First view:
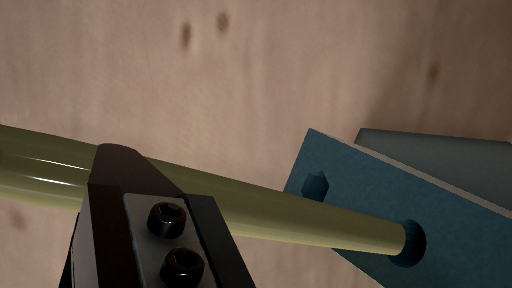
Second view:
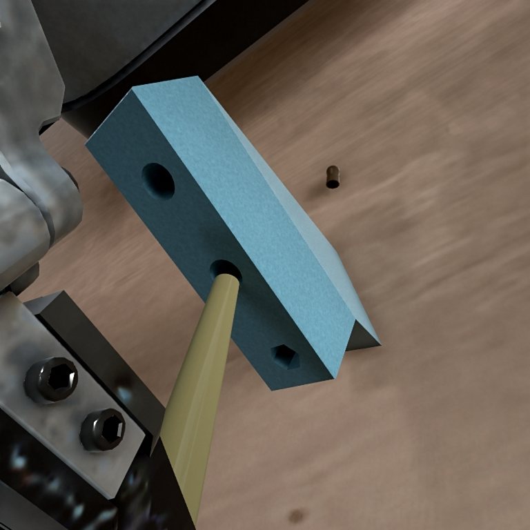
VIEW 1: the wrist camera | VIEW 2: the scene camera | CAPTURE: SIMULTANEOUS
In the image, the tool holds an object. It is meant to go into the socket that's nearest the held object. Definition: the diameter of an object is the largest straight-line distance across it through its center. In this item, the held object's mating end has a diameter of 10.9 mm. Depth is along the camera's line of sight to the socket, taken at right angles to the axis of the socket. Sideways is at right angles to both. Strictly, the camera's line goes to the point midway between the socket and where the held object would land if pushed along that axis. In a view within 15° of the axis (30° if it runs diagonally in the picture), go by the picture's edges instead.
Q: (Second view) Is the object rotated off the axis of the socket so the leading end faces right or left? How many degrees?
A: 19° left

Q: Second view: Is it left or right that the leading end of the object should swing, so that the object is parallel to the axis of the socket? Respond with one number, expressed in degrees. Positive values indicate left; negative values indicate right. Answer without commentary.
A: -19

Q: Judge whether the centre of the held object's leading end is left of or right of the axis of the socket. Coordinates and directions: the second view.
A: right

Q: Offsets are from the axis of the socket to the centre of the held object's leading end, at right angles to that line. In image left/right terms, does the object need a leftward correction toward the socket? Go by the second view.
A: Yes
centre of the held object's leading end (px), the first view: (395, 239)
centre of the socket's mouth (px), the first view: (404, 242)
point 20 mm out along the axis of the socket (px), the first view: (355, 233)
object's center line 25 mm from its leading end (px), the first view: (311, 222)
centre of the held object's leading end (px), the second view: (227, 282)
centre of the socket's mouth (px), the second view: (225, 275)
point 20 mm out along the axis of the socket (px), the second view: (194, 309)
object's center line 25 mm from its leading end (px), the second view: (210, 343)
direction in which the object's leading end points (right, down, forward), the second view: [0.12, -0.68, 0.72]
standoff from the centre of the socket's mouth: 2 mm
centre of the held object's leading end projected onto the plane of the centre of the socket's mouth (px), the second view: (229, 280)
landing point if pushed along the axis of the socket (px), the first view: (398, 239)

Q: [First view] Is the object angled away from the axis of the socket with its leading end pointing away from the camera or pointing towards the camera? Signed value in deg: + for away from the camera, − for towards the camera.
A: -19

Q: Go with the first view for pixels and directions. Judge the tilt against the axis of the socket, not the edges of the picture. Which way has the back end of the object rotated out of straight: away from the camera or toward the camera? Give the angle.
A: Away from the camera, 19°
